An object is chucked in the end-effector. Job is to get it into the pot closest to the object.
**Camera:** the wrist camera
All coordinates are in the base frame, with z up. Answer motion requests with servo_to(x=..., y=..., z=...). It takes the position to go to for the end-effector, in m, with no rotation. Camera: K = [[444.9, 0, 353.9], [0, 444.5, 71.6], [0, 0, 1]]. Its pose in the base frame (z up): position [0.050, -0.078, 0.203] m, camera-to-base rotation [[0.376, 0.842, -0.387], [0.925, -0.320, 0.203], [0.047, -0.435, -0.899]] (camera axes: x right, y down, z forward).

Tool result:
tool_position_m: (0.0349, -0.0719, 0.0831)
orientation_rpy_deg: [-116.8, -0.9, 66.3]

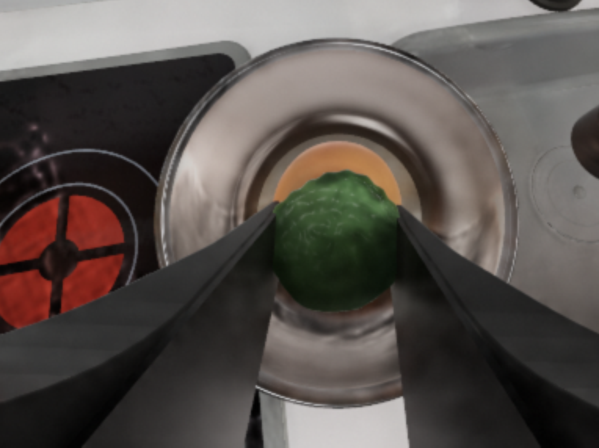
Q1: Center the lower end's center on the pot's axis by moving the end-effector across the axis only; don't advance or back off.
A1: servo_to(x=0.0308, y=-0.0700, z=0.0831)

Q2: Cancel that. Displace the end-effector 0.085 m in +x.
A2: servo_to(x=0.1199, y=-0.0719, z=0.0831)
